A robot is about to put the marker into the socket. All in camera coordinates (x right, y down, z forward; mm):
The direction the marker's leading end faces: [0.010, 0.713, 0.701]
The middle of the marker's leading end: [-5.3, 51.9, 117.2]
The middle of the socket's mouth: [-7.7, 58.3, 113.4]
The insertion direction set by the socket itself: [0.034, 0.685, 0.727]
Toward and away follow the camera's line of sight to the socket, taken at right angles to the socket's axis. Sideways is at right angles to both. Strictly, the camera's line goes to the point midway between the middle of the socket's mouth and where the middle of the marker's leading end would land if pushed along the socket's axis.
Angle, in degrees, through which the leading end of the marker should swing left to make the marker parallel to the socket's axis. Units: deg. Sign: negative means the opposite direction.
-2
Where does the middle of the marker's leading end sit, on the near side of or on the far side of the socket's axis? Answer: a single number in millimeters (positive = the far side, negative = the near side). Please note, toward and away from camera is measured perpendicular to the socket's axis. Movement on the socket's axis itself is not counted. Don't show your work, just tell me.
+6.4
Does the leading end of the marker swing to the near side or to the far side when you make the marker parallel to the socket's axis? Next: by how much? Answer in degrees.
Far side, 2°
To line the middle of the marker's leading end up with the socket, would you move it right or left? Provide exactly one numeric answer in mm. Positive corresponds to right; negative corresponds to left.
-4.2
